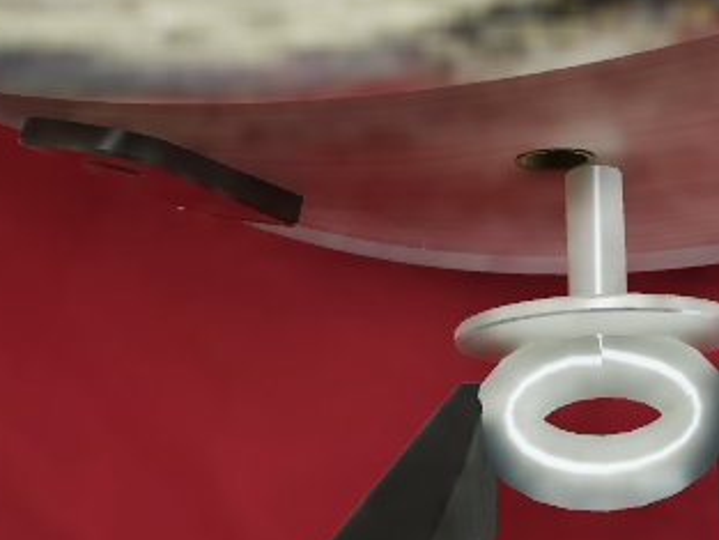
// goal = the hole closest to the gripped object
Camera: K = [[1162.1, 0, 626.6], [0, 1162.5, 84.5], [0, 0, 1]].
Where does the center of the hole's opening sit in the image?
(555, 162)

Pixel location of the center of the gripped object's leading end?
(593, 174)

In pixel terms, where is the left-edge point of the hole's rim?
(523, 163)

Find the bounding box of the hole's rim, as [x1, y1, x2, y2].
[523, 153, 587, 170]

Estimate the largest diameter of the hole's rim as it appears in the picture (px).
64

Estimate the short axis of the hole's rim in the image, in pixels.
16

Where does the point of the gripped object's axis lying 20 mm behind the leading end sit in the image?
(601, 378)

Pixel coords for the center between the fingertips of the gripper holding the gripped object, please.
(605, 417)

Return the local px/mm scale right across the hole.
10.2

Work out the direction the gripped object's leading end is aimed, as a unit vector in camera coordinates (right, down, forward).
[-0.05, -0.92, 0.40]

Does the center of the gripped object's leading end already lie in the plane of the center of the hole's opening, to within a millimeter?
Yes

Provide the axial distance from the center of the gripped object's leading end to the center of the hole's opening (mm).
1.0

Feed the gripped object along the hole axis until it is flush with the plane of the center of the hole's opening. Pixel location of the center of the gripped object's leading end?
(592, 165)

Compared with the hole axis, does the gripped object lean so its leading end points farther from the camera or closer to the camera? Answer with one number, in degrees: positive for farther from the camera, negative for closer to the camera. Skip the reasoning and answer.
5

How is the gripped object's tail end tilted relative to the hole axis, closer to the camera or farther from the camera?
Closer

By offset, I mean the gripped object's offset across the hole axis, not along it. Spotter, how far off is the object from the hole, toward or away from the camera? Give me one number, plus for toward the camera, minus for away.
-2.0 mm

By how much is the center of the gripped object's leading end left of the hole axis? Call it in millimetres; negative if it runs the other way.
-3.7

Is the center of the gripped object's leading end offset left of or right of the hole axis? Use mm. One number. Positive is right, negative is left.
3.7

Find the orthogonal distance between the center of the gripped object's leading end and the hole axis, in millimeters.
4.2
